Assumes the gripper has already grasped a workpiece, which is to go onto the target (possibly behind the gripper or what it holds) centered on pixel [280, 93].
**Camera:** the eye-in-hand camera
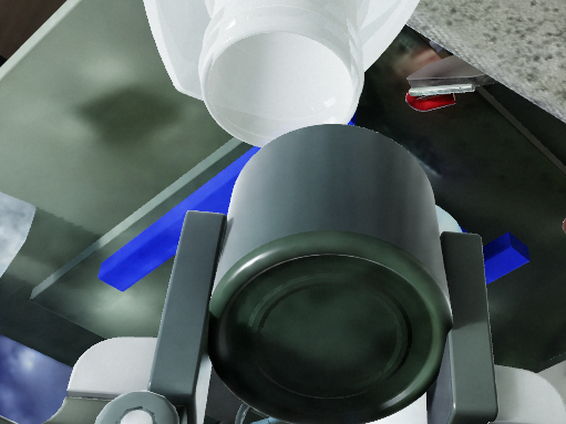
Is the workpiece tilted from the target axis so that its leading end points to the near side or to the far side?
far side

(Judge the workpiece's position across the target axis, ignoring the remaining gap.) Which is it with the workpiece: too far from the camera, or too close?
Too far from the camera, 8.6 mm.
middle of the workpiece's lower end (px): [333, 212]
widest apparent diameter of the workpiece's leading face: 203 px
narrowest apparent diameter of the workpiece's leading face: 170 px
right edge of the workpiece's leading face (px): [434, 218]
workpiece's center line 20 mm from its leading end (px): [331, 270]
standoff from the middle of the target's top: 26.8 mm
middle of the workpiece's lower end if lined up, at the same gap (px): [273, 179]
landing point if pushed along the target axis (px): [334, 126]
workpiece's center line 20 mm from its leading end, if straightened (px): [332, 290]
